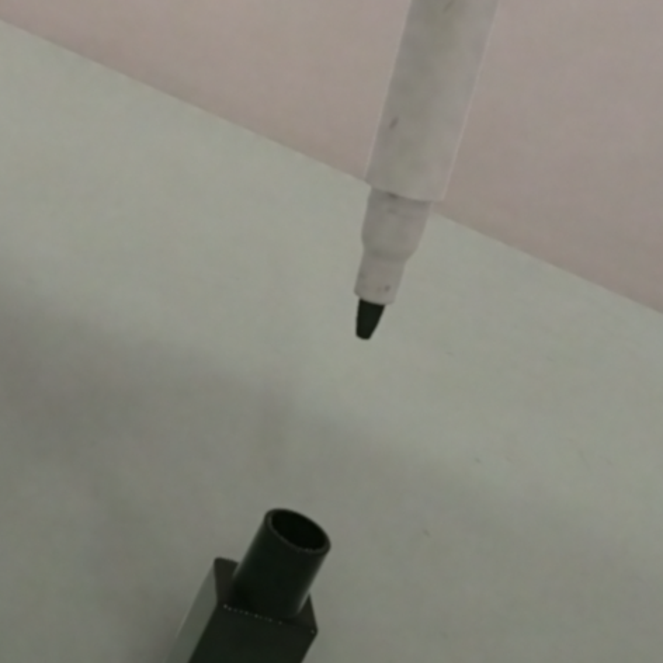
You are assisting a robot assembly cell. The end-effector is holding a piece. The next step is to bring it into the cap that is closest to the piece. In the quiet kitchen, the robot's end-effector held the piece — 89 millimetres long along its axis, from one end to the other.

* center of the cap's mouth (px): (298, 530)
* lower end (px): (362, 338)
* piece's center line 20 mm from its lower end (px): (407, 173)
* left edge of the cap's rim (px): (271, 516)
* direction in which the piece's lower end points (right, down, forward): [-0.22, 0.93, 0.31]
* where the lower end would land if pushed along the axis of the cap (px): (271, 521)
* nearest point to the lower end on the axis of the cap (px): (390, 348)
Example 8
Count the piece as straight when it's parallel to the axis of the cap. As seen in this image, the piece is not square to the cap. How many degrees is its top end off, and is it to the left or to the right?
10 degrees, to the left
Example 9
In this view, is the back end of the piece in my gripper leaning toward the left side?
Yes
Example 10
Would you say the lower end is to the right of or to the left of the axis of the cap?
left
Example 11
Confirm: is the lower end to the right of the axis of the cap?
no
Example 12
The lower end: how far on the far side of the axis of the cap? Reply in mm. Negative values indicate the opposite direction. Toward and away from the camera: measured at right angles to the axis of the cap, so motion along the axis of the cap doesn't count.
-1.2
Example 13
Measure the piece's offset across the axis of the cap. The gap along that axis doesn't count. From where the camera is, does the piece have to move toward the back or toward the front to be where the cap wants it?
back
